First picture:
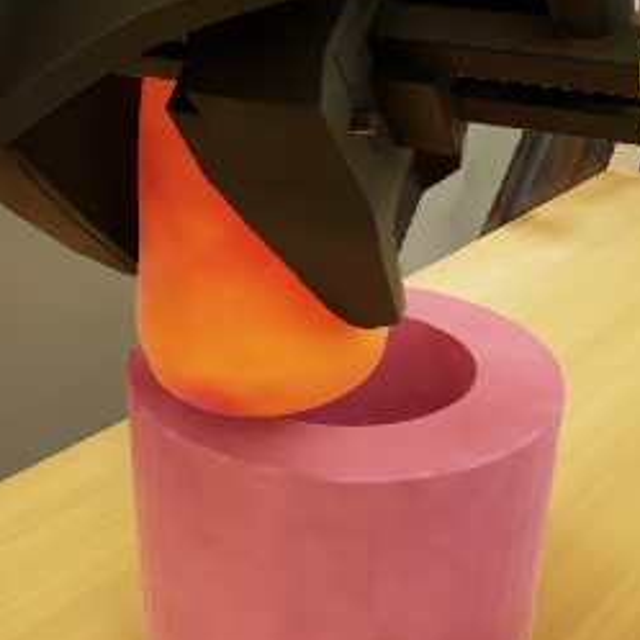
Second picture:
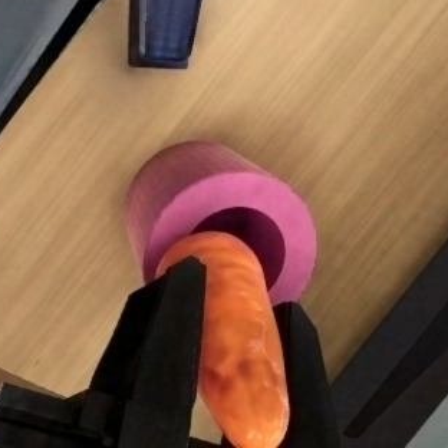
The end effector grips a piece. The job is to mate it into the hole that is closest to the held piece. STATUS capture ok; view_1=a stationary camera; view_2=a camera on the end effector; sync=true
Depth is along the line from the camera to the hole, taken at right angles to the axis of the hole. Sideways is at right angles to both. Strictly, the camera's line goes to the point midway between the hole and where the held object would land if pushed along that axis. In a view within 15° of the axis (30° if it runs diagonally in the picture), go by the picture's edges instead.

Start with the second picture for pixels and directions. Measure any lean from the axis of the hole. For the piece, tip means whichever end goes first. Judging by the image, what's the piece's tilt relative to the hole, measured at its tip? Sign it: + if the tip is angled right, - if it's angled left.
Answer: 8.3°
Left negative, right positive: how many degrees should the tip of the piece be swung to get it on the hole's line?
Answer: -8.3°
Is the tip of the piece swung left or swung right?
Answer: It's swung right.
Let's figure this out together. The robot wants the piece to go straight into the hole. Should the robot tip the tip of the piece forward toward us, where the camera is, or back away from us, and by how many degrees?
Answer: Back away from us, 6.0 degrees.
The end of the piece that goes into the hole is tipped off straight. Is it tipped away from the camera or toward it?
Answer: toward
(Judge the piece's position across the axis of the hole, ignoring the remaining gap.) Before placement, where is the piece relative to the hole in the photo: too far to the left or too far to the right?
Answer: It's too far to the left.
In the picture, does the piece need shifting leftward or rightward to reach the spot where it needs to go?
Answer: It needs shifting rightward.
